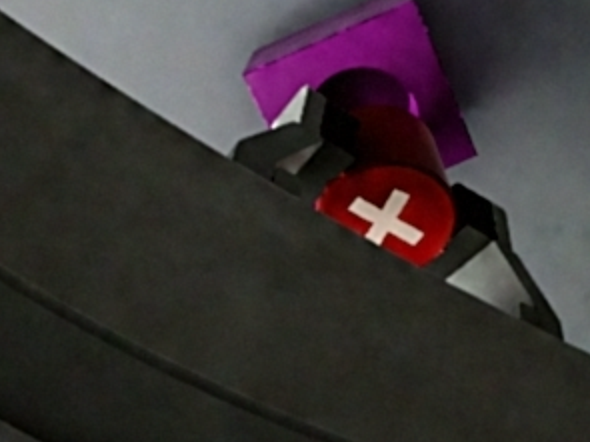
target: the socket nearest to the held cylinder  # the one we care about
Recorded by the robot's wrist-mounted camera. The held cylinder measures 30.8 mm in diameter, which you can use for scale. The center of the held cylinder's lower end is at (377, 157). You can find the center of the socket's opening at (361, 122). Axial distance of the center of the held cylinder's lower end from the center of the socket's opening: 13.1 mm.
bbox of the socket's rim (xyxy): [304, 66, 418, 175]
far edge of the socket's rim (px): (372, 174)
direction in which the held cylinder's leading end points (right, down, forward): [-0.03, -0.33, 0.94]
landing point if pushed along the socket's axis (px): (373, 140)
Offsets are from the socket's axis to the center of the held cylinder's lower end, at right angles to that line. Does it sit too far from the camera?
Yes.
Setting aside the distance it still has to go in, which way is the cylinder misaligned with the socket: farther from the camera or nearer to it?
Farther
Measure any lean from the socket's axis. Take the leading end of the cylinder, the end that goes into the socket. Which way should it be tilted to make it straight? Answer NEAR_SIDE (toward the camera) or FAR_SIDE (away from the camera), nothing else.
FAR_SIDE
